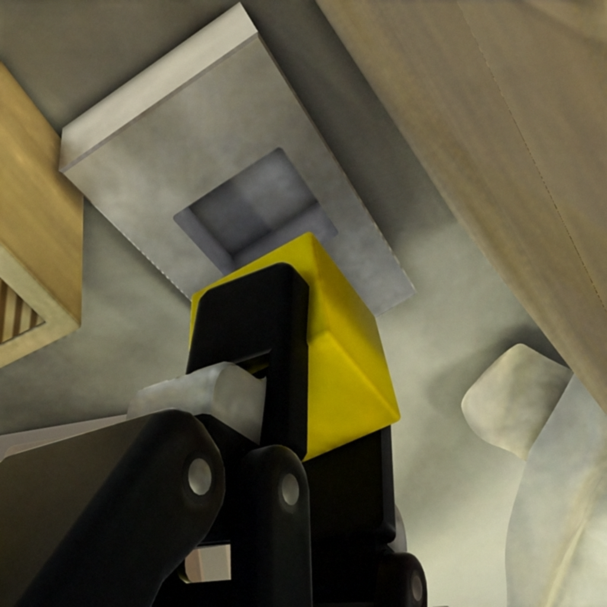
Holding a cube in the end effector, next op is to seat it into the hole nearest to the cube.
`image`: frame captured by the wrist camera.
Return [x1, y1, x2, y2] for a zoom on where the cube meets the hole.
[120, 80, 460, 420]
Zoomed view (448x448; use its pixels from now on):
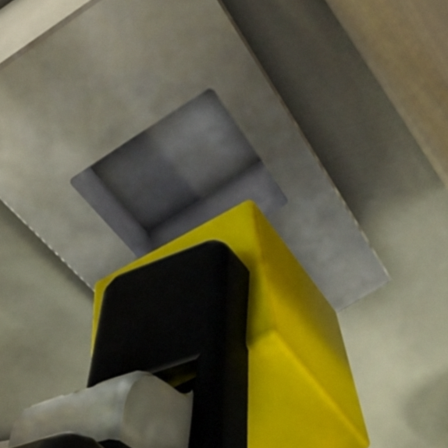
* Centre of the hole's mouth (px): [183, 192]
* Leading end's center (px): [219, 296]
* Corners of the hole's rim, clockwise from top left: [67, 180], [210, 85], [289, 202], [160, 282]
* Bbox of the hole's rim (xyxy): [67, 85, 289, 282]
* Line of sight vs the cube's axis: 42°
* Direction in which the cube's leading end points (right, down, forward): [-0.09, -0.66, 0.74]
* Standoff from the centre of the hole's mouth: 29.8 mm
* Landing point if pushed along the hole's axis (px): [185, 200]

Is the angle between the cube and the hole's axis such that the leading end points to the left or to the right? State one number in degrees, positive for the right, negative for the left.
9

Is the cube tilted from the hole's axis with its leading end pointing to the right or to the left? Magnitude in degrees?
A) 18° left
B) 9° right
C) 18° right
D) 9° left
B

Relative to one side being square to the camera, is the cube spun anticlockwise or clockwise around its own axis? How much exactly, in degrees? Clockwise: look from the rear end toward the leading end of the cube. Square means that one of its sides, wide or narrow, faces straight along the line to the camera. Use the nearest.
Anticlockwise, 27°

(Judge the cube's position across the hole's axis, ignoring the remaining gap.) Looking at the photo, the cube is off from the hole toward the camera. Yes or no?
No

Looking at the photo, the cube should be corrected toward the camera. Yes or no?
Yes
